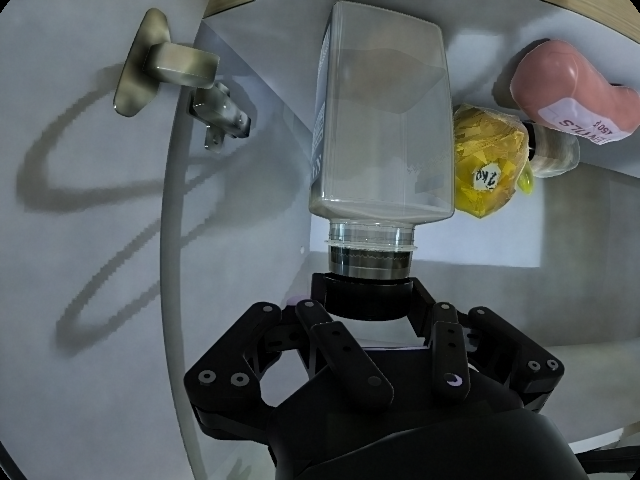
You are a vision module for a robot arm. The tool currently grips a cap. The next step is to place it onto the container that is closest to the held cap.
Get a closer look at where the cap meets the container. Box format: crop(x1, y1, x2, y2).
crop(280, 210, 430, 360)
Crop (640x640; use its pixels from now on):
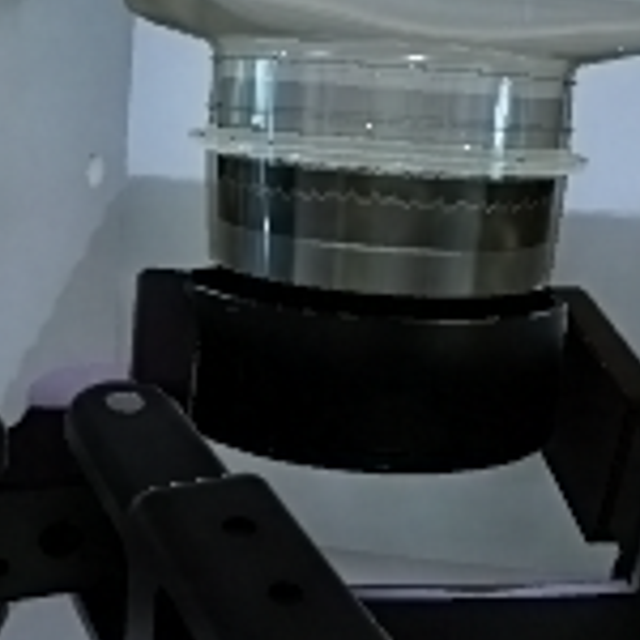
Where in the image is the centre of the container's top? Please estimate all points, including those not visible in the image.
[379, 265]
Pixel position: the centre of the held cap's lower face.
[374, 287]
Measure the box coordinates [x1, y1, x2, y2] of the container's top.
[206, 240, 551, 297]
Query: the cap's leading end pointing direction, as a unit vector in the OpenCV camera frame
[0.06, -1.00, -0.01]
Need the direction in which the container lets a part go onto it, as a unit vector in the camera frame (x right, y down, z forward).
[0.06, -1.00, -0.04]
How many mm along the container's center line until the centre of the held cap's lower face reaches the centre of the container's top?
3.1 mm
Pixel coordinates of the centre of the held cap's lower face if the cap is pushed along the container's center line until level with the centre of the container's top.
[376, 265]
